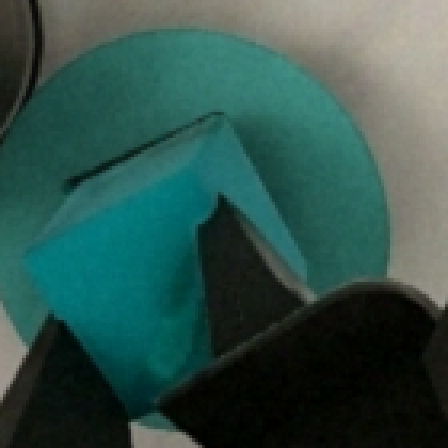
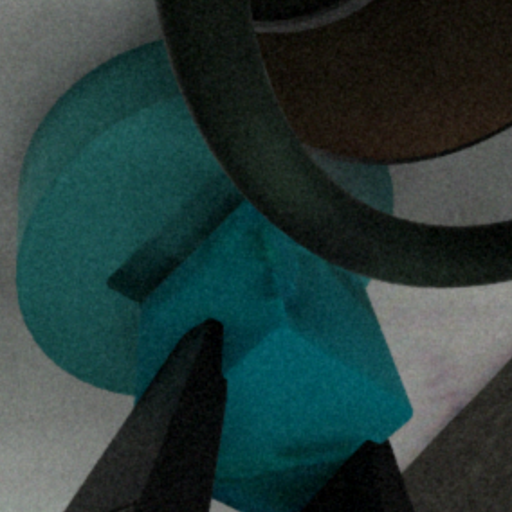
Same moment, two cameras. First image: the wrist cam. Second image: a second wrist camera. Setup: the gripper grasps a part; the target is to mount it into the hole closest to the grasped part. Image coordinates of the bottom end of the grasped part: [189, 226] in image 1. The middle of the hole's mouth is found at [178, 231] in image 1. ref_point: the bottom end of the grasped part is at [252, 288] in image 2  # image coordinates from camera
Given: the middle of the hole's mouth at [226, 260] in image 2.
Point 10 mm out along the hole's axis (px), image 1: [174, 240]
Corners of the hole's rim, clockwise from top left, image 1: [59, 183], [222, 108], [304, 280], [136, 350]
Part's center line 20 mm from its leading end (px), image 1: [169, 258]
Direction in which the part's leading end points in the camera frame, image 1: [0.30, -0.15, 0.94]
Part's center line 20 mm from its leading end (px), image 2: [266, 351]
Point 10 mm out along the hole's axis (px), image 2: [238, 287]
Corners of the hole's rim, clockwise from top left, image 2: [98, 281], [236, 153], [337, 241], [219, 349]
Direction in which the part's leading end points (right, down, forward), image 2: [-0.20, -0.39, 0.90]
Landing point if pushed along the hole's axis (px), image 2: [241, 264]
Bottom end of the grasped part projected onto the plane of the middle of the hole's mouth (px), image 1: [193, 218]

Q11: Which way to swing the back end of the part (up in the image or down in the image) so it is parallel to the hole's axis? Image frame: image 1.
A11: Up

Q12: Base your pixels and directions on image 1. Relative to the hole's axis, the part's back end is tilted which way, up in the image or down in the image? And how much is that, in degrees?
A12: 8.1° down

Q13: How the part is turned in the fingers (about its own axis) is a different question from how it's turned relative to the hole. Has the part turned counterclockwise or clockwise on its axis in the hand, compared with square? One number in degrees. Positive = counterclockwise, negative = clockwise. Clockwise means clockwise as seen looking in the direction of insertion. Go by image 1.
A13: -8.7

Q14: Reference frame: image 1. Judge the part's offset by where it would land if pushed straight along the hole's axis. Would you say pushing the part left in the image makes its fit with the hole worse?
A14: No

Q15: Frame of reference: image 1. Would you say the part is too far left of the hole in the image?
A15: No

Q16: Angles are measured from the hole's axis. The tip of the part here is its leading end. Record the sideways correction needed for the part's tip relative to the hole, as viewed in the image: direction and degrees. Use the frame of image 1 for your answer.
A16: Left, 6.6°

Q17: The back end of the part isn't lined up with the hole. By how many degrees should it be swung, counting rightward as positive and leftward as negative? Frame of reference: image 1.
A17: +6.6°

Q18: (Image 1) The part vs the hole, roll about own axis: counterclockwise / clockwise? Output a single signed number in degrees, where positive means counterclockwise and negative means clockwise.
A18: 3.0

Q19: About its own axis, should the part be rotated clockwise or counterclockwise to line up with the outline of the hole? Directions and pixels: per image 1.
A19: Clockwise

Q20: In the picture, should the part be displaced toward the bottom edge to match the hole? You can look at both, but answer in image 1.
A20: Yes

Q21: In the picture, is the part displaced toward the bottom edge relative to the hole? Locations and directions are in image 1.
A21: No
